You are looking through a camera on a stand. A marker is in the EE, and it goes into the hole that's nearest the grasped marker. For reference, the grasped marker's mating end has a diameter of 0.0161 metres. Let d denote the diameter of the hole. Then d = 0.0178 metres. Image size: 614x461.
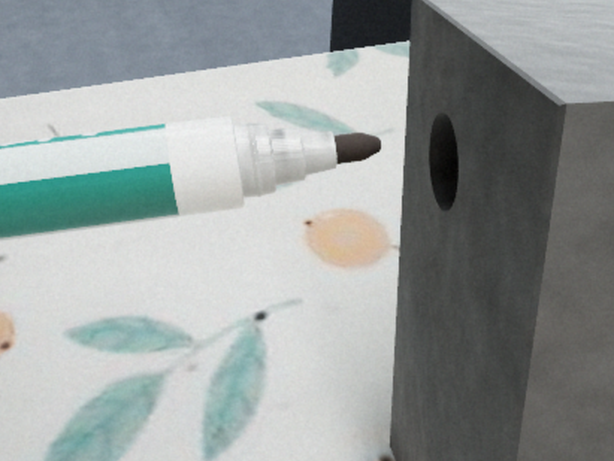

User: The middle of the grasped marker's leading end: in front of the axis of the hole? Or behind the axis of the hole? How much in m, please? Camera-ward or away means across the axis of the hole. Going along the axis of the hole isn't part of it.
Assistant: Behind, 0.0006 m

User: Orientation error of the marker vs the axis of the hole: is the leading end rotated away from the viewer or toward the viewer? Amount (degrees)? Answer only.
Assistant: Toward, 3°

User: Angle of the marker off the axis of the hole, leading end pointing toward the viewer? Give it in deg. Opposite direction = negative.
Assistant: +3

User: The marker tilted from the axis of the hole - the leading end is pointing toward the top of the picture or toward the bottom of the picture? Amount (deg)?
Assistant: Up, 4°

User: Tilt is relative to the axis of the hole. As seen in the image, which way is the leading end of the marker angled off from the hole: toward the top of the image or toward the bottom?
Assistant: top

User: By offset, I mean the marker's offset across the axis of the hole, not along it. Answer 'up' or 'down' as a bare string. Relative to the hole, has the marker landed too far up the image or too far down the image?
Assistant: up
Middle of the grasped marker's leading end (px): x=380, y=143
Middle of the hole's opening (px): x=443, y=162
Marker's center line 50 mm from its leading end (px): x=97, y=180
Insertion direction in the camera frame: [0.98, -0.08, 0.16]
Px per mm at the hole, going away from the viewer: 1.6
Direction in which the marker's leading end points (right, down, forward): [0.98, -0.14, 0.10]

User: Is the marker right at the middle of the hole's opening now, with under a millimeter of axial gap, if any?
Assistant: No
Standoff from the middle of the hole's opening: 0.0112 m
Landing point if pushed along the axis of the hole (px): x=441, y=140
